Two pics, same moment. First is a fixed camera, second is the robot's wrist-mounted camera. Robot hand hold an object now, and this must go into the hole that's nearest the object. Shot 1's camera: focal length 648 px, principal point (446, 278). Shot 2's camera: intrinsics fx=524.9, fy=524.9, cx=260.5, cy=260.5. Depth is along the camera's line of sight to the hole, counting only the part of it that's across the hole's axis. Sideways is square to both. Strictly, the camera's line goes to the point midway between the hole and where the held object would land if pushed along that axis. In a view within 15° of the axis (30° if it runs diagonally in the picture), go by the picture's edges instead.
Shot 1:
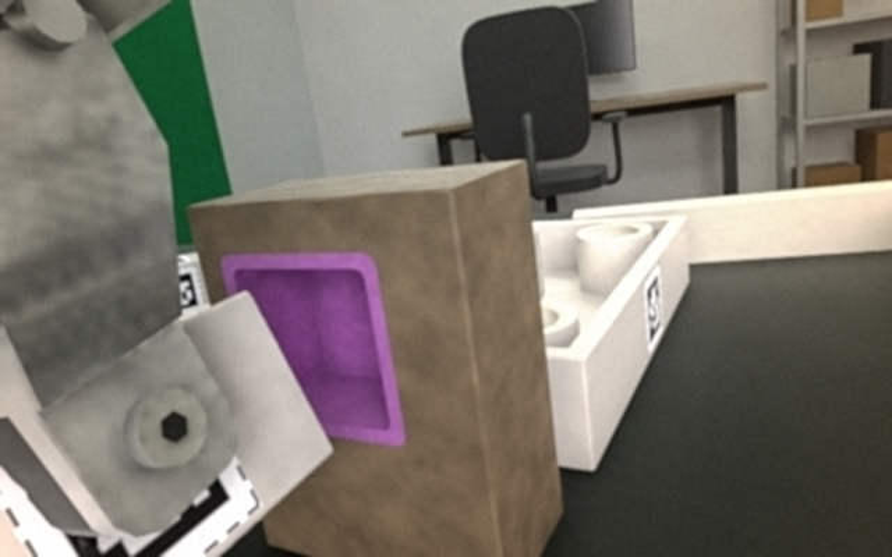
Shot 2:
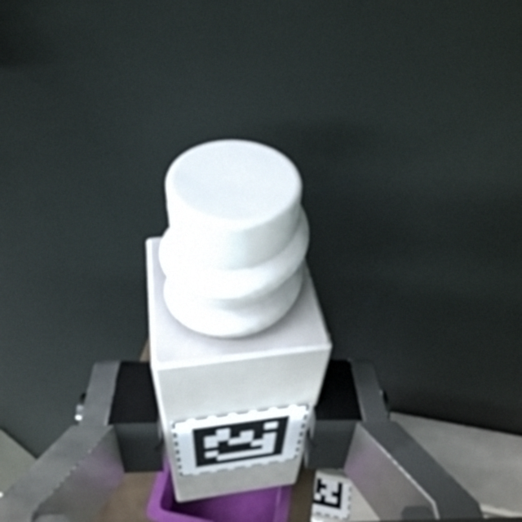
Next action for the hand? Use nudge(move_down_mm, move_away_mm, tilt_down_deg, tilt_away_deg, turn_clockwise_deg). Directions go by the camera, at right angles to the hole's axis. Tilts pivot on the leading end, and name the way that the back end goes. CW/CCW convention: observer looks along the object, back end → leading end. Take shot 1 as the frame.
nudge(-0.2, -0.2, -2, 0, 20)

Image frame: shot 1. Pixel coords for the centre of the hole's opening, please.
(309, 348)

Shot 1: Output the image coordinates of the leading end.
(238, 391)

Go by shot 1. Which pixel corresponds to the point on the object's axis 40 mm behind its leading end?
(4, 543)

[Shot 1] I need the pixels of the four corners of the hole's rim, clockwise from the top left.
(231, 268), (362, 268), (392, 432), (265, 414)

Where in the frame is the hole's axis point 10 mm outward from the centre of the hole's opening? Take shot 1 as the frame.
(275, 368)

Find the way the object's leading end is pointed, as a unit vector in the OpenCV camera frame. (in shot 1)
[0.45, -0.32, 0.83]

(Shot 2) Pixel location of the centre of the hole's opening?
(228, 463)

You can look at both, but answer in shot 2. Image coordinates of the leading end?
(229, 436)

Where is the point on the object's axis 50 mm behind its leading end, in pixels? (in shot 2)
(231, 327)

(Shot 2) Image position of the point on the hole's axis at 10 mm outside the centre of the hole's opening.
(228, 450)

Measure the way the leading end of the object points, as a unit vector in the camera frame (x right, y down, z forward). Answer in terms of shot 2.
[-0.05, 0.68, 0.73]

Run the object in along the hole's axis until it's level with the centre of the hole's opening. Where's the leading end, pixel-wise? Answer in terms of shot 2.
(228, 462)

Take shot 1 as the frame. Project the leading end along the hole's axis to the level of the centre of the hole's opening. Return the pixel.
(309, 349)
